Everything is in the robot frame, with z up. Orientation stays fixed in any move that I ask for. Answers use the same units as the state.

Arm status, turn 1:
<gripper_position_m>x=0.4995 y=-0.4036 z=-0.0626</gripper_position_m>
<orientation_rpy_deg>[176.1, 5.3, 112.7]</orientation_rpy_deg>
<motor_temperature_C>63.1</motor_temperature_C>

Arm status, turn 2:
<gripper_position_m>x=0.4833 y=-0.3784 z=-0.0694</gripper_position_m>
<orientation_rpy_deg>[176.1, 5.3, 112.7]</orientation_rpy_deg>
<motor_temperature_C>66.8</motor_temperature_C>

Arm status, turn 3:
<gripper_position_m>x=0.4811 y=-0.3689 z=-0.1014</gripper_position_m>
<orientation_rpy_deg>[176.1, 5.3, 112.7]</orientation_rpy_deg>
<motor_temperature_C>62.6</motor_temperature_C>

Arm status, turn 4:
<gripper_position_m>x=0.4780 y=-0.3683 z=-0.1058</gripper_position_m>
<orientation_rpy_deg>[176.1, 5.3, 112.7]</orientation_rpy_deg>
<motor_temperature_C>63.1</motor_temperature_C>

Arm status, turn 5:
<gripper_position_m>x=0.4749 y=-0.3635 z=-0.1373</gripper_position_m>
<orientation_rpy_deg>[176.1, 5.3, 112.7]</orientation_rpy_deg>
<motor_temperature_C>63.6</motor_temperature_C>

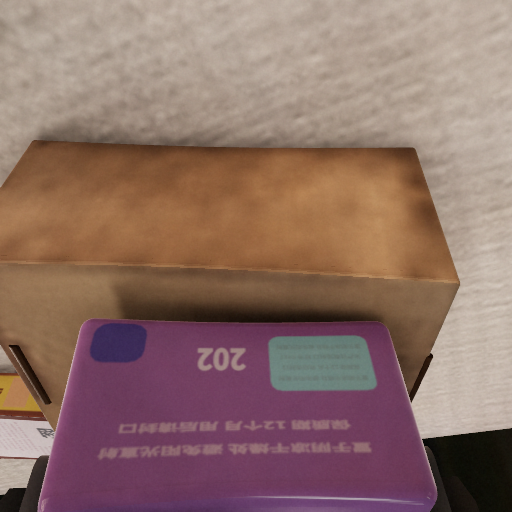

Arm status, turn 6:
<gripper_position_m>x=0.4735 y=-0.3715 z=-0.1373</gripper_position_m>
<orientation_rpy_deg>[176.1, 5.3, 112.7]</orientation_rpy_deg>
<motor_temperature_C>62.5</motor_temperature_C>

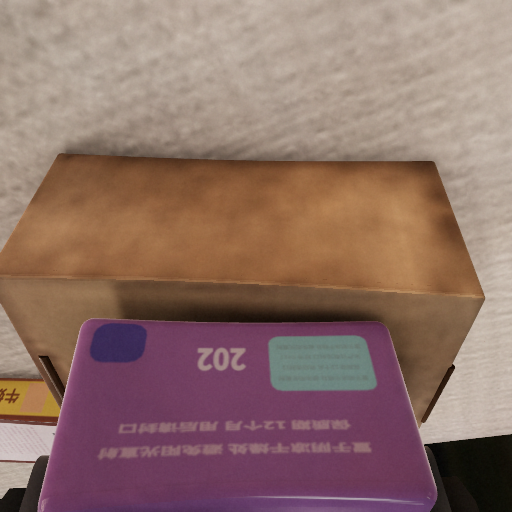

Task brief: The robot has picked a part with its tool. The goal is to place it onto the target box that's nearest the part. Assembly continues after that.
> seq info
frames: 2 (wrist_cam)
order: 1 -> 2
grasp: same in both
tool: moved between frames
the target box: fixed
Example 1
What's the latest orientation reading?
[176.1, 5.3, 112.7]
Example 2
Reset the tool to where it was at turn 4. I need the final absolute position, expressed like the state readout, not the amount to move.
x=0.4780 y=-0.3683 z=-0.1058
